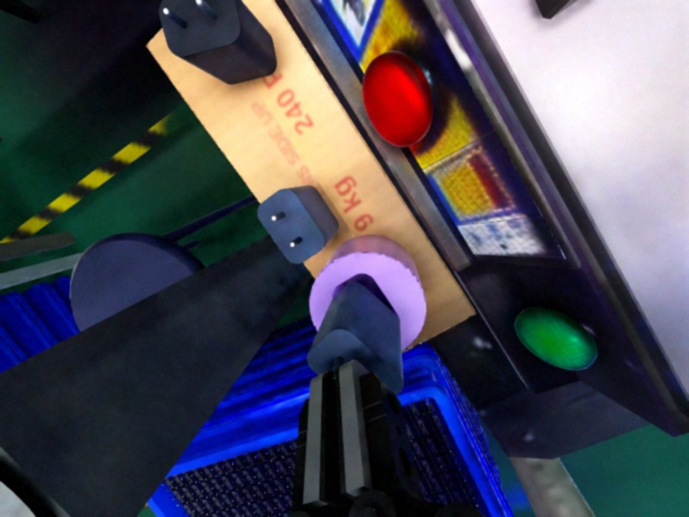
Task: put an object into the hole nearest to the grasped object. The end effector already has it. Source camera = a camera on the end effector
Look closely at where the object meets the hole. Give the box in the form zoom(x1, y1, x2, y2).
zoom(280, 260, 420, 400)
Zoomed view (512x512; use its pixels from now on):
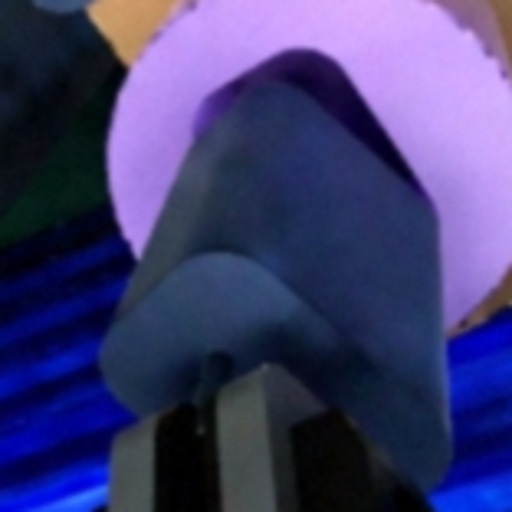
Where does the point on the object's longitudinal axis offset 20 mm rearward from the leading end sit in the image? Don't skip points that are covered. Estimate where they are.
(297, 269)
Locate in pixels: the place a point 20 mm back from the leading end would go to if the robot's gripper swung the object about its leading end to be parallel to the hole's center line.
(299, 265)
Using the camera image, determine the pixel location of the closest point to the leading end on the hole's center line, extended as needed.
(315, 180)
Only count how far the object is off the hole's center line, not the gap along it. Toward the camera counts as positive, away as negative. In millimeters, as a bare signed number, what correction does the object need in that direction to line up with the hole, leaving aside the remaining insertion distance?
2.7
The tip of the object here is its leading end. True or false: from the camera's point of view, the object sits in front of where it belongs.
False
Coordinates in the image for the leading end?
(310, 196)
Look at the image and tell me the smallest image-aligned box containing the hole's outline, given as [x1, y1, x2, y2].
[191, 48, 440, 300]
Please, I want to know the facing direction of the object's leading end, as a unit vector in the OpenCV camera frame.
[0.15, -0.30, 0.94]
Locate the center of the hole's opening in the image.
(315, 178)
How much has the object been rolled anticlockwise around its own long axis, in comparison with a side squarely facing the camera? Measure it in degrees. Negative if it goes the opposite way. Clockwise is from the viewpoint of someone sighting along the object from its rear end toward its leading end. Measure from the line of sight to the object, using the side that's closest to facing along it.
-34
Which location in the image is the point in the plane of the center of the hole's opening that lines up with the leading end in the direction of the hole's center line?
(311, 194)
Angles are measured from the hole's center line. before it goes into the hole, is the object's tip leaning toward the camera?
yes
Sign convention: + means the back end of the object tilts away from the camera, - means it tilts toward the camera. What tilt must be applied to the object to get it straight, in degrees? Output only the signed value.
-2
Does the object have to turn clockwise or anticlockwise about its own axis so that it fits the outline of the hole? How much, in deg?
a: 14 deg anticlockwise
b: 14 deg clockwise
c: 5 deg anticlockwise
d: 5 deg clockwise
b
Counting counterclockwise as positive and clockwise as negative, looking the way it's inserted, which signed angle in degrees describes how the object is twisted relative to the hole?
14°
